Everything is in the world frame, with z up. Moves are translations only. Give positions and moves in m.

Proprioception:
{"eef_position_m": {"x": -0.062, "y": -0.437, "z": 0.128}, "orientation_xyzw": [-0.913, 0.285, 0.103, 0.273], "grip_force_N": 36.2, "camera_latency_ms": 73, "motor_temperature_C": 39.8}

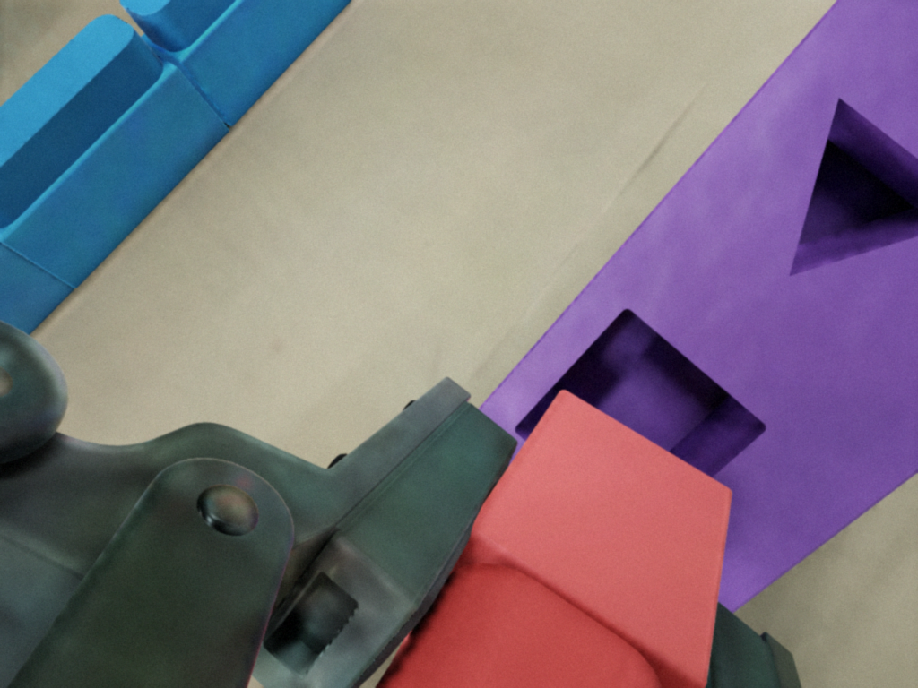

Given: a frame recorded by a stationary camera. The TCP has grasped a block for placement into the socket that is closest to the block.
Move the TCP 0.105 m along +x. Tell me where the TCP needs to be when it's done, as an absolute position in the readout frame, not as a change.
{"x": 0.043, "y": -0.437, "z": 0.128}
